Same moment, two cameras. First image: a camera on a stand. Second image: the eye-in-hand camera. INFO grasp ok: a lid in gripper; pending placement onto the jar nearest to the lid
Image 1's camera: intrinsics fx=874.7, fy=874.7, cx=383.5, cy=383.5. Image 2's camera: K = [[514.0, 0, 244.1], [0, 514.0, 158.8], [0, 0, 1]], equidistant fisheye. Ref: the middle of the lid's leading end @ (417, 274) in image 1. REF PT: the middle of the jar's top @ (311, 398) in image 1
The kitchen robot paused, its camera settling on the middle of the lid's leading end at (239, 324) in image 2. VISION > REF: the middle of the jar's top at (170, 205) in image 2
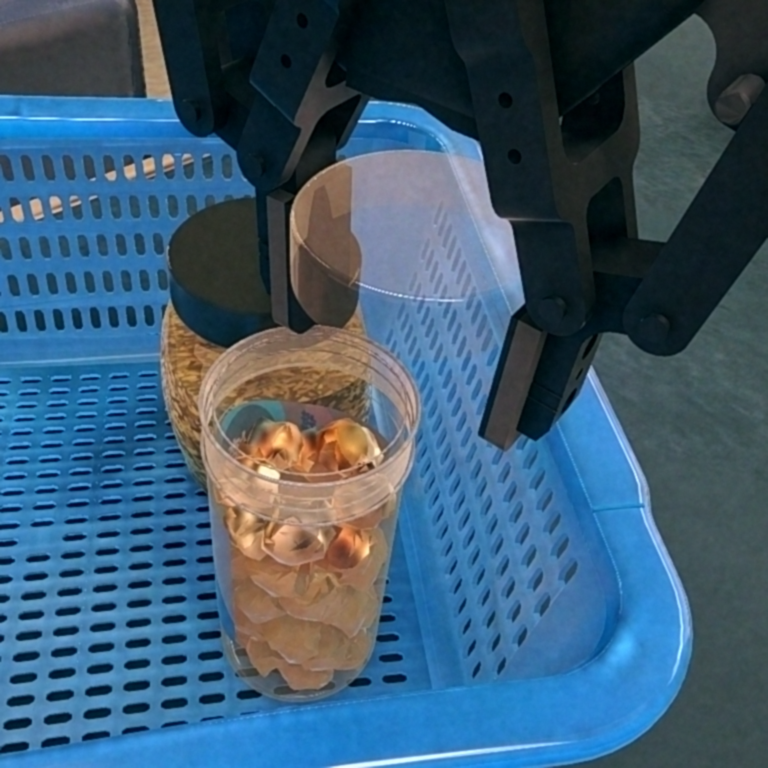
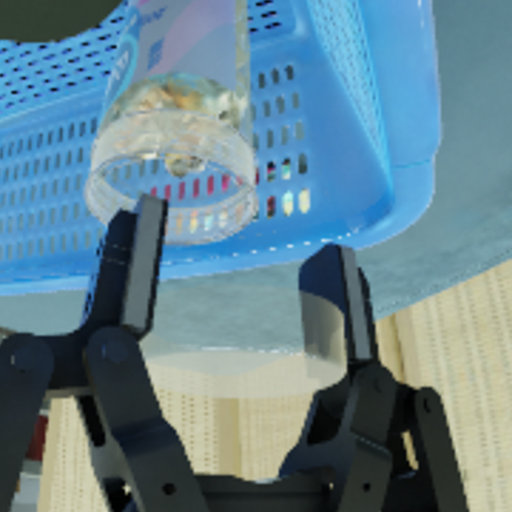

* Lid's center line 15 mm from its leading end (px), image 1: (423, 216)
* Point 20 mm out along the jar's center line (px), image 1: (314, 338)
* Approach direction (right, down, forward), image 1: [-0.09, 0.70, 0.71]
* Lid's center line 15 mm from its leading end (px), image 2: (238, 379)
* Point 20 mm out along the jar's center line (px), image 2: (166, 263)
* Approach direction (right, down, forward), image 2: [-0.02, -0.80, 0.61]
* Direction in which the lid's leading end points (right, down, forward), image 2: [0.02, -0.79, 0.61]
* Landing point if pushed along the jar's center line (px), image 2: (238, 197)
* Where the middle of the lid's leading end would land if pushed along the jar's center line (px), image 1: (397, 401)
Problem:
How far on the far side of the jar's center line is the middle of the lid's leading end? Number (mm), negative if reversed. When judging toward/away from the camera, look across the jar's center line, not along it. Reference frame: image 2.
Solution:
-5.7
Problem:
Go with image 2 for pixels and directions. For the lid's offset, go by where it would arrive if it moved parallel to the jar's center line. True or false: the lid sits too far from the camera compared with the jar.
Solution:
False
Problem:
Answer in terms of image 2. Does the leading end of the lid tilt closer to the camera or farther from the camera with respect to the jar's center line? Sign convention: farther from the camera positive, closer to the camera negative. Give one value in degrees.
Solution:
0
